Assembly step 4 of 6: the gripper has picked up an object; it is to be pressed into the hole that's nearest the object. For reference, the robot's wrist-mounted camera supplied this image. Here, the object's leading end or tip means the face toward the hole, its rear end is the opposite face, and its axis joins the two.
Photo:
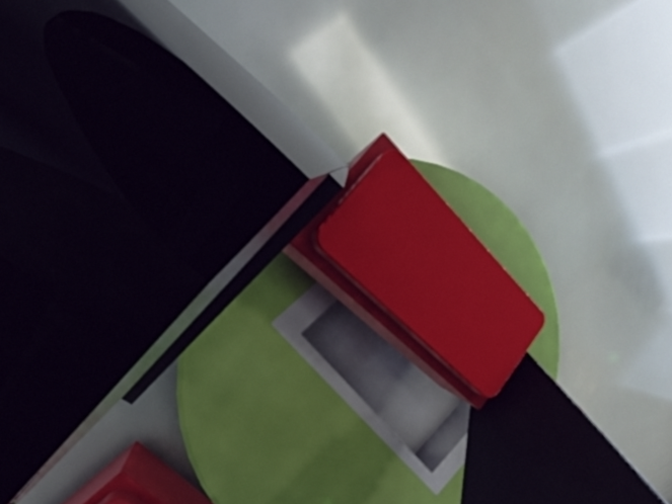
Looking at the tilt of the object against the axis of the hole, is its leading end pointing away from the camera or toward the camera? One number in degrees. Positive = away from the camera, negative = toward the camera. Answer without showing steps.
1
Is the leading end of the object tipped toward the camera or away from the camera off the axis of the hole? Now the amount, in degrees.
away, 1 degree
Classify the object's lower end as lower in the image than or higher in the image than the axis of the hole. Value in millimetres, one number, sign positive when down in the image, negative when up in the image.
-24.5
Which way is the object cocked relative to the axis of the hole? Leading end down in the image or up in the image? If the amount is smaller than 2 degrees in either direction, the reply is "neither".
neither
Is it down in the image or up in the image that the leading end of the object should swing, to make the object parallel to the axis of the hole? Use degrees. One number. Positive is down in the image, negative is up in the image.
1
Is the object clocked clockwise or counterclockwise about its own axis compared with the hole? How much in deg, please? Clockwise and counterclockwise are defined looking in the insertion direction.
counterclockwise, 8 degrees
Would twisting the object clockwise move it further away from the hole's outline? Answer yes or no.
No
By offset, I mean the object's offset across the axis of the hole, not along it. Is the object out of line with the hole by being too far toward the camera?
Yes
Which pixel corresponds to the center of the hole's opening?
(409, 370)
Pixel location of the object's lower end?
(401, 280)
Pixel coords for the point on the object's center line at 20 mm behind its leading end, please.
(438, 283)
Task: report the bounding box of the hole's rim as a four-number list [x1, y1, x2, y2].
[300, 255, 494, 473]
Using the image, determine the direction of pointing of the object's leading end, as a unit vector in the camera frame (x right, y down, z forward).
[-0.36, -0.09, 0.93]
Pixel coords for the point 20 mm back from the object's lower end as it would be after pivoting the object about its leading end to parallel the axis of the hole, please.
(439, 283)
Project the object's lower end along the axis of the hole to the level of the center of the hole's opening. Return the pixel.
(394, 279)
